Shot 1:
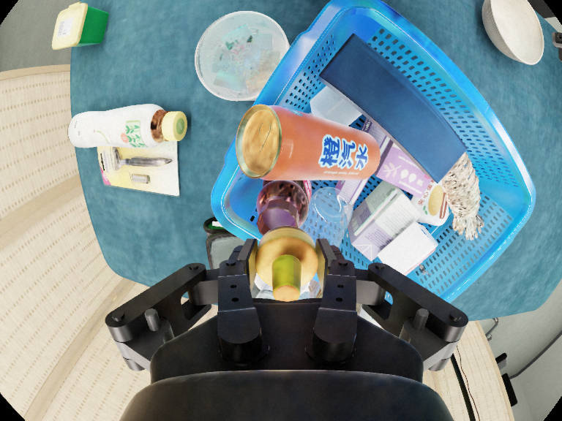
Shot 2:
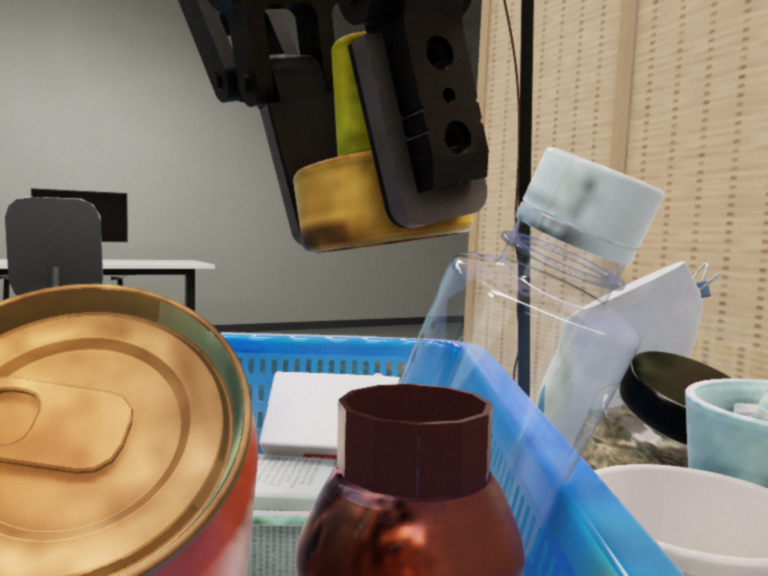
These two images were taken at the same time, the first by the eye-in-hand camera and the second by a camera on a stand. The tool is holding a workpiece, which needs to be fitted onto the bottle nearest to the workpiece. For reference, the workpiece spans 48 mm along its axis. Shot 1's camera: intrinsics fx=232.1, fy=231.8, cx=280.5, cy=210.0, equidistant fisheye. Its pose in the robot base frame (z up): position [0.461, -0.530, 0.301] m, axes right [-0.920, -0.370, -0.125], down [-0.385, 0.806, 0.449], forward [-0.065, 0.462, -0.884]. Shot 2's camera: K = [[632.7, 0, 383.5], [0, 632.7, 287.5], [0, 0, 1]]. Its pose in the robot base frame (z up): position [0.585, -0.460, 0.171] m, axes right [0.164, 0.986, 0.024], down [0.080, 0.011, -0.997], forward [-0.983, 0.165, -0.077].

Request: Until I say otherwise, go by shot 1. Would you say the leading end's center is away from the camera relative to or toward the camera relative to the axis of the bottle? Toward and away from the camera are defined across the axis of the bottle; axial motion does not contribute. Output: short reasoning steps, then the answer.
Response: Shot 1: leading end at [286, 251], bottle at [277, 225]
Shot 2: leading end at [388, 242], bottle at [415, 401]
Let g be the gap along the axis, d the offset away from shot 1's camera, and s the offset to the right in shot 1
s ≈ 11.5 mm
In shot 1 it looks 15.7 mm out along the axis: 0.52 g + 0.85 d - 0.05 s = 15.7
In shot 2 it looks 37.2 mm out along the axis: 0.97 g + 0.1 d + 0.23 s = 37.2
Solving: g = 35.9 mm, d = -2.8 mm
=> toward

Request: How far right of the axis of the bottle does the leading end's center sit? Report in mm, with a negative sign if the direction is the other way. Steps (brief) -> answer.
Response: Leading end at [286, 251], bottle at [277, 225]
Gap along the axis ≈ 36.0 mm
Pushed straight on, it lands at [291, 225]
Its miss has a component of 13.8 px right
Scale that way ≈ 1.19 px/mm
Offset = 13.8 / 1.19 = 11.6 mm
=> 11.6

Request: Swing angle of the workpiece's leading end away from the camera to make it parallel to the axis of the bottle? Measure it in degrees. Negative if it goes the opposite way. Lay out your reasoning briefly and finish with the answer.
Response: Leading end at [286, 251]
30 mm back along its center line: [286, 276]
If it were straight, that would be at [281, 280]
The difference has a component of 5.0 px toward the camera
At about 1.19 px/mm, that's 5.0 / 1.19 = 4.2 mm
Its tail end leans asin(4.2 / 30) = 8° that way, so its leading end points away from the camera
=> -8

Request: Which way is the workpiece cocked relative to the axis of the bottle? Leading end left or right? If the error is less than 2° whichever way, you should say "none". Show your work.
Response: Leading end at [286, 251]
30 mm back along its center line: [286, 276]
If it were straight, that would be at [281, 280]
The difference has a component of 3.9 px right
At about 1.67 px/mm, that's 3.9 / 1.67 = 2.3 mm
Its tail end leans asin(2.3 / 30) = 4° that way, so its leading end points left
=> left
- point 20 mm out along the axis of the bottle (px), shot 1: [273, 238]
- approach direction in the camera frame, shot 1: [0.13, -0.45, 0.88]
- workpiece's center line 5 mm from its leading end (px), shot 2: [386, 222]
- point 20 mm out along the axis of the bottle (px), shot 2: [418, 314]
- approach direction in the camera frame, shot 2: [-0.02, 1.00, 0.08]
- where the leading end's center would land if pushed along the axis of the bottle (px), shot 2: [385, 390]
